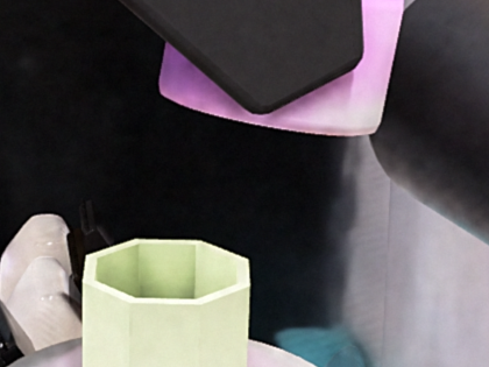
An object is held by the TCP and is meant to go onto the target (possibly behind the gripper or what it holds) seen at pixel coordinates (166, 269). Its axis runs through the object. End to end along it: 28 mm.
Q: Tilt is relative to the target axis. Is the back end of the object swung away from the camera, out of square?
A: Yes

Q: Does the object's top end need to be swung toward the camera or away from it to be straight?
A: The top end needs to be swung toward the camera.

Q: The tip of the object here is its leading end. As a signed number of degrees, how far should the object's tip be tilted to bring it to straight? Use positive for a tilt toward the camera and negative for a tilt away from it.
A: -12°

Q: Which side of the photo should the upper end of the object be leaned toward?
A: The left.

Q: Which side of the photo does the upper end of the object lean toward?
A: The right.

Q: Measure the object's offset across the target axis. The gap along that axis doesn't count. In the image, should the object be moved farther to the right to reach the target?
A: No

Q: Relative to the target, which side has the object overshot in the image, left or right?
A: Right

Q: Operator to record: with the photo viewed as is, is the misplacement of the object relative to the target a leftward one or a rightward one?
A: Rightward

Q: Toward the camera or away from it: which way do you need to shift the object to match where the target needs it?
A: Toward

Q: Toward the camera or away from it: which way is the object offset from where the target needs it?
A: Away

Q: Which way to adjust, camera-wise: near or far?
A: Near.
